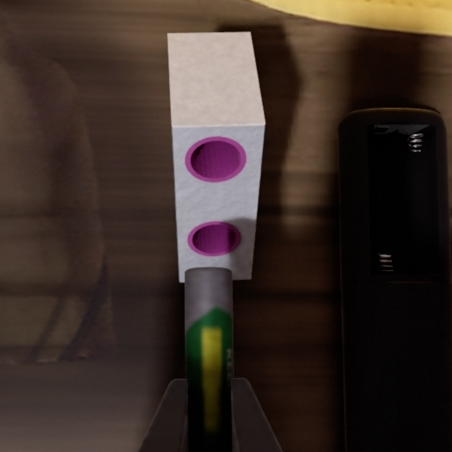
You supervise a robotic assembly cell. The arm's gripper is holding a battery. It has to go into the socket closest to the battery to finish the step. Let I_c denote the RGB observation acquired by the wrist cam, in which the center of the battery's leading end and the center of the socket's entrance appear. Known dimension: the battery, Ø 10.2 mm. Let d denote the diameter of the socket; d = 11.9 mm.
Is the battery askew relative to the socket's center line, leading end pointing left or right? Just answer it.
right

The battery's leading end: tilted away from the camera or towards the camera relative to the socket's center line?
towards

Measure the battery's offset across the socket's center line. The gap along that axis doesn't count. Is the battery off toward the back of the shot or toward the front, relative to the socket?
Toward the back

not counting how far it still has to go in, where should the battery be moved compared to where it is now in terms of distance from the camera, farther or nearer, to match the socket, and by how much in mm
nearer, 5.0 mm

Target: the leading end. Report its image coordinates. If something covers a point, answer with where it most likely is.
(208, 269)

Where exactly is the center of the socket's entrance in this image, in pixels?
(215, 160)

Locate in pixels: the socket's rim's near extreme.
(214, 140)

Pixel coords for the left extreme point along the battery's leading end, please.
(184, 269)

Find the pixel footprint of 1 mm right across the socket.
4.3

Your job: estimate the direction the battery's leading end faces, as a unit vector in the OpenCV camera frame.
[-0.02, -1.00, 0.09]

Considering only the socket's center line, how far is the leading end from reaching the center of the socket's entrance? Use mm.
28.0 mm

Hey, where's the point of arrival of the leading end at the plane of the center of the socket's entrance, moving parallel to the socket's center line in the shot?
(201, 177)
